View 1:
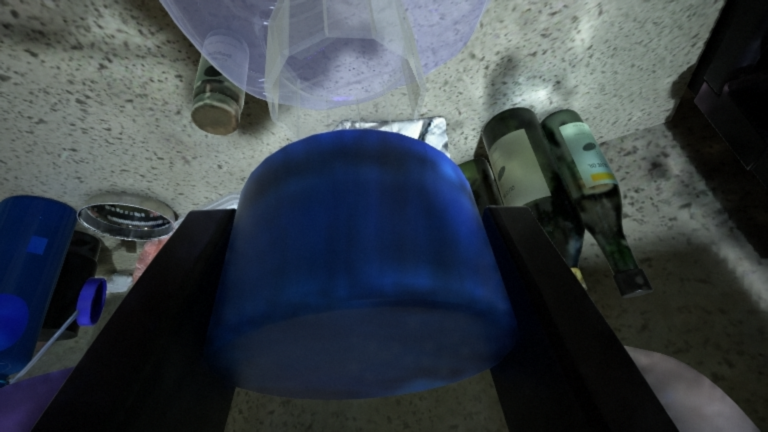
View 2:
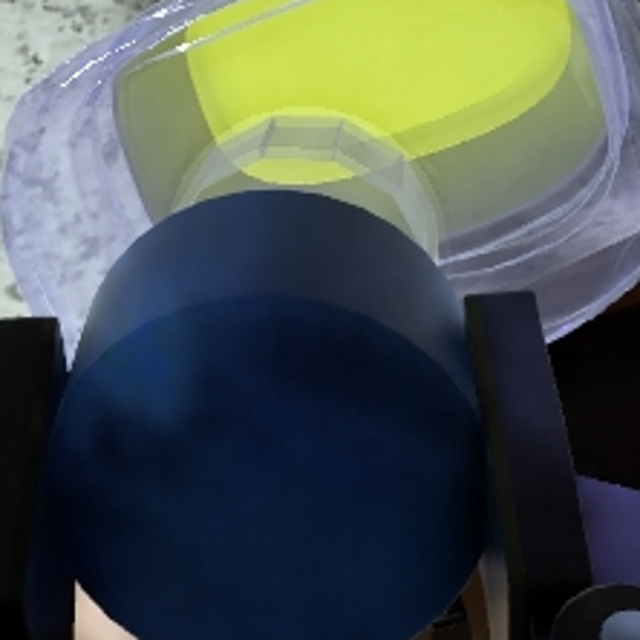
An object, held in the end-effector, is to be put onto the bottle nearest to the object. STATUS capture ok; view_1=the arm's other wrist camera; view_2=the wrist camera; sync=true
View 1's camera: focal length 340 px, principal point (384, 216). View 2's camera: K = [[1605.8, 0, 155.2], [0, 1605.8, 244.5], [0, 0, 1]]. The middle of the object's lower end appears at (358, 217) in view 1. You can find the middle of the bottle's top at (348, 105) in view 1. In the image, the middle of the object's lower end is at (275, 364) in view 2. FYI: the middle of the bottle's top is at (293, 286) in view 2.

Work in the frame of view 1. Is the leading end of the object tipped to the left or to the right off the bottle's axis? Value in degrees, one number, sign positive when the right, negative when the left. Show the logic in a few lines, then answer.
Leading end at (358, 217)
20 mm back along its center line: (364, 321)
If it were straight, that would be at (369, 327)
The difference has a component of 4.6 px to the left
At about 6.49 px/mm, that's 4.6 / 6.49 = 0.7 mm
Its tail end leans asin(0.7 / 20) = 2° that way, so its leading end points to the right
Answer: 2

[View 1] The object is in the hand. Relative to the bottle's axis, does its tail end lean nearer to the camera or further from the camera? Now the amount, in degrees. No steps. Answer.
nearer, 10 deg
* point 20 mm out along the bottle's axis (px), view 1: (355, 176)
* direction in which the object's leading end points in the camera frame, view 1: [-0.08, -0.78, 0.62]
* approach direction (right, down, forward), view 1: [-0.12, -0.87, 0.47]
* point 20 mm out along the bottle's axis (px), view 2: (281, 335)
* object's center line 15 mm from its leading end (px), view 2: (271, 438)
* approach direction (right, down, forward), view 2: [0.15, -0.25, 0.96]
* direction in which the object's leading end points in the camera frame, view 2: [0.09, -0.42, 0.90]
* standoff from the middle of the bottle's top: 29.5 mm
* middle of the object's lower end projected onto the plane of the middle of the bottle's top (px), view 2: (293, 288)
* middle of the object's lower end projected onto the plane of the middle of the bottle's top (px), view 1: (348, 104)
